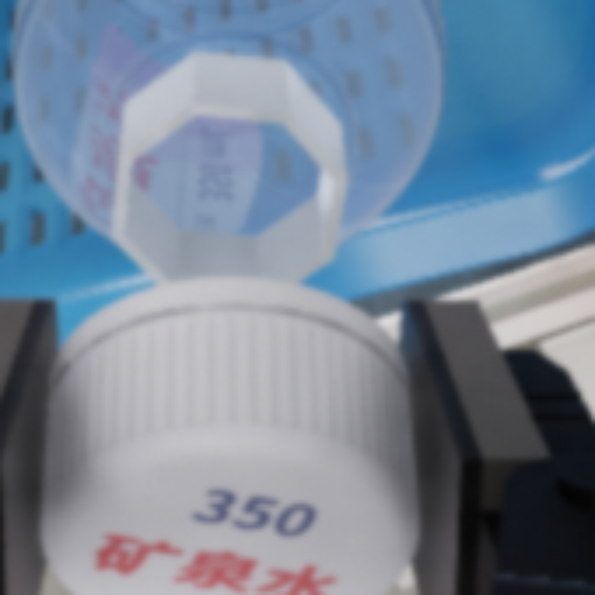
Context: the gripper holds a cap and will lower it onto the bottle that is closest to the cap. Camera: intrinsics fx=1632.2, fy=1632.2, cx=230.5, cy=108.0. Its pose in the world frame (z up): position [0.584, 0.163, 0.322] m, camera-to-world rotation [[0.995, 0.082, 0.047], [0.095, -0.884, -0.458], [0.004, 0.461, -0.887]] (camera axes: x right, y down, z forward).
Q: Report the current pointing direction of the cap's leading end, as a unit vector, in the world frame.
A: [-0.03, 0.29, -0.96]

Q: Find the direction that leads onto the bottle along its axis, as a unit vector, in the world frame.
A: [0.00, 0.00, -1.00]

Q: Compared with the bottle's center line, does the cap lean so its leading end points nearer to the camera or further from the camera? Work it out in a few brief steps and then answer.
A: Leading end at [228, 389]
10 mm back along its center line: [229, 482]
If it were straight, that would be at [229, 459]
The difference has a component of 25.9 px further from the camera
At about 8.99 px/mm, that's 25.9 / 8.99 = 2.9 mm
Its back end leans asin(2.9 / 10) = 17° that way, so its leading end points nearer to the camera
Final answer: nearer

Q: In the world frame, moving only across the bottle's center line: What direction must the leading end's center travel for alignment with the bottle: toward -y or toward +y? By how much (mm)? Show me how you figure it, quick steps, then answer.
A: Move to the right ≈ 0.1 mm, along [1.00, 0.10, 0.00]
Move further from the camera ≈ 2.3 mm, along [0.10, -1.00, 0.00]
y: 0.1 × 0.1 + 2.3 × -1.0 = -2.3 mm
Final answer: -y, 2.3 mm

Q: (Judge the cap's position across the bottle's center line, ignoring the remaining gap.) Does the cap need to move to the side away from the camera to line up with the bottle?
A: Yes

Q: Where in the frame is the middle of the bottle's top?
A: [229, 208]

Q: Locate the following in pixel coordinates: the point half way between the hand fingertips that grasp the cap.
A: [229, 421]

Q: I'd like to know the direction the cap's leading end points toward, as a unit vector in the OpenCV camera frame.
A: [-0.01, -0.70, 0.72]

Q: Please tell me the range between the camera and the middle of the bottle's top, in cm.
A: 18.4 cm

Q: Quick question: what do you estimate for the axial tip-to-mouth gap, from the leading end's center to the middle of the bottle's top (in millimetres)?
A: 36.0 mm

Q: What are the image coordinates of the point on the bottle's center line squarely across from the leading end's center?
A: [230, 408]

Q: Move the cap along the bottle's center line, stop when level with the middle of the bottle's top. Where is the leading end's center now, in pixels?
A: [228, 191]
